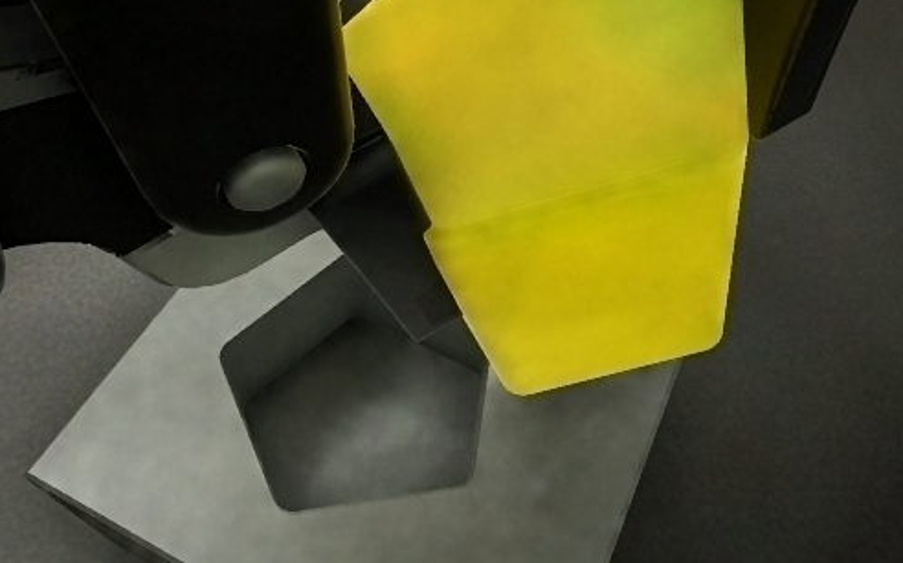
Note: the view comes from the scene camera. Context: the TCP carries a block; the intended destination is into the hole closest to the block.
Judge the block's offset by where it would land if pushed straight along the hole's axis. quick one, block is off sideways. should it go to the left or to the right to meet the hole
to the left
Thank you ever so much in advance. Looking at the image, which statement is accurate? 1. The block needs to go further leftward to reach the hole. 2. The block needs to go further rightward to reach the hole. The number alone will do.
1
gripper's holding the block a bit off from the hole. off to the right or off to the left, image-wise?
to the right
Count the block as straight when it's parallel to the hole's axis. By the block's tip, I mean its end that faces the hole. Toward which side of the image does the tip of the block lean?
Right
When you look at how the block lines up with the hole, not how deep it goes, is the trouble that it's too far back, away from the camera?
Yes
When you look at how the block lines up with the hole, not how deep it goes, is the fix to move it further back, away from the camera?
No
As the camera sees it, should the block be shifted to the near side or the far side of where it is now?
the near side
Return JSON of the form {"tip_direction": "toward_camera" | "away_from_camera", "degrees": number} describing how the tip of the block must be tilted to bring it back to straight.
{"tip_direction": "toward_camera", "degrees": 6}
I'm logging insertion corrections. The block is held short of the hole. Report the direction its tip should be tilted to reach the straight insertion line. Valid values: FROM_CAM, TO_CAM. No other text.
TO_CAM
